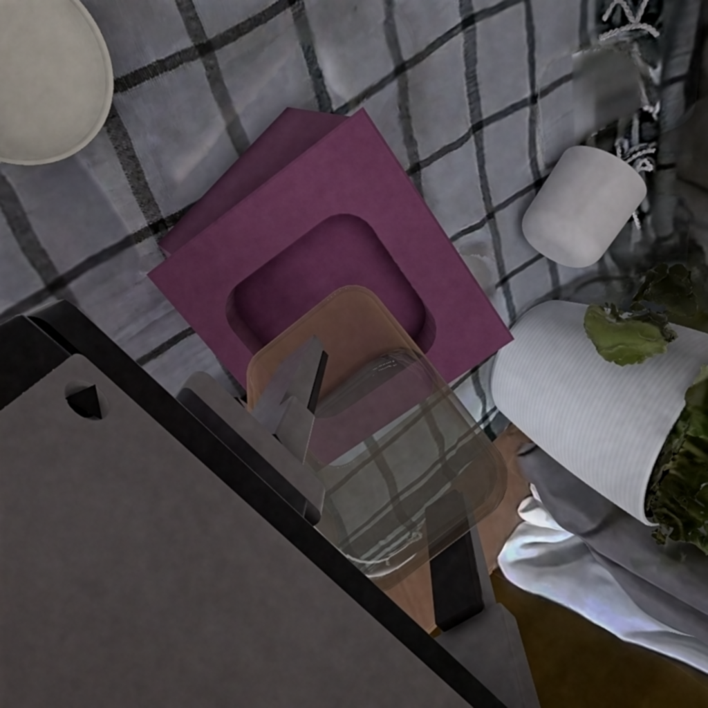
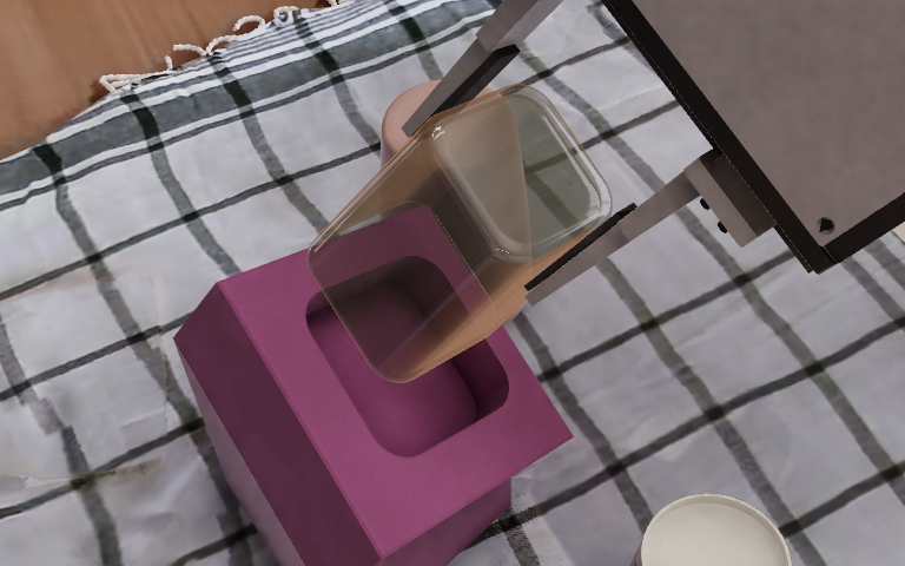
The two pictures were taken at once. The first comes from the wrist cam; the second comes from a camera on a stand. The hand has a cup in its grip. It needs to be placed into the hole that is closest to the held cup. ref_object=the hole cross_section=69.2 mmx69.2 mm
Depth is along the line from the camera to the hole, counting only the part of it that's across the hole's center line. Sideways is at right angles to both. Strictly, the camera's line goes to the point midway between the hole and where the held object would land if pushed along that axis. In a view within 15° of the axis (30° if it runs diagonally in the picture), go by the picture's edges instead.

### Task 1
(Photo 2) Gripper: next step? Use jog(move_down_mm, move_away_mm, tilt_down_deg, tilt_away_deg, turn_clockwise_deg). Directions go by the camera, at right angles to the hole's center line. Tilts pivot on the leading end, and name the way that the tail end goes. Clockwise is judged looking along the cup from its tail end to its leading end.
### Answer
jog(19.2, -15.6, 1, 6, 2)
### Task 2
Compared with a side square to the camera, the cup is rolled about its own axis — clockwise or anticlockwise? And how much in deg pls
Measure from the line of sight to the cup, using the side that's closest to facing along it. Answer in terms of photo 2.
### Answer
Clockwise, 15 degrees
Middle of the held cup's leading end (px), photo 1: (344, 380)
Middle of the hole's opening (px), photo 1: (332, 321)
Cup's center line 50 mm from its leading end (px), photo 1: (361, 424)
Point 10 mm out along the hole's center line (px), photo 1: (333, 328)
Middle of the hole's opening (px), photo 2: (411, 351)
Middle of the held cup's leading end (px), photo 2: (404, 287)
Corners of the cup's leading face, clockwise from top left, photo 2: (293, 247), (421, 190), (509, 324), (386, 395)
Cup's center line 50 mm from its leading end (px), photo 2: (464, 227)
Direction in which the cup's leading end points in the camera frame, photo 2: [-0.44, 0.41, 0.80]
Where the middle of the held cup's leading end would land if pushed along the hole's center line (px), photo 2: (400, 291)
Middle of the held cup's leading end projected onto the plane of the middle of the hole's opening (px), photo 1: (343, 377)
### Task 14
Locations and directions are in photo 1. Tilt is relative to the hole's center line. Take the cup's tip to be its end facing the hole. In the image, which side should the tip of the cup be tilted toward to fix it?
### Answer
Right
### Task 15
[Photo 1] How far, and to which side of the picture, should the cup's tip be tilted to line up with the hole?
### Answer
5° to the right
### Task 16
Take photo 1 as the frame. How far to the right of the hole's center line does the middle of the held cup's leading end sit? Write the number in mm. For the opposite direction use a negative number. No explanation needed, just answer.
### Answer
2.4
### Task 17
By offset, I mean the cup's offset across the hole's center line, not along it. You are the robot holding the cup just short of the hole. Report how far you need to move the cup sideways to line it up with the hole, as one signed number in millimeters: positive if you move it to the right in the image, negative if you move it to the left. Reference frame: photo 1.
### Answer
-2.4 mm
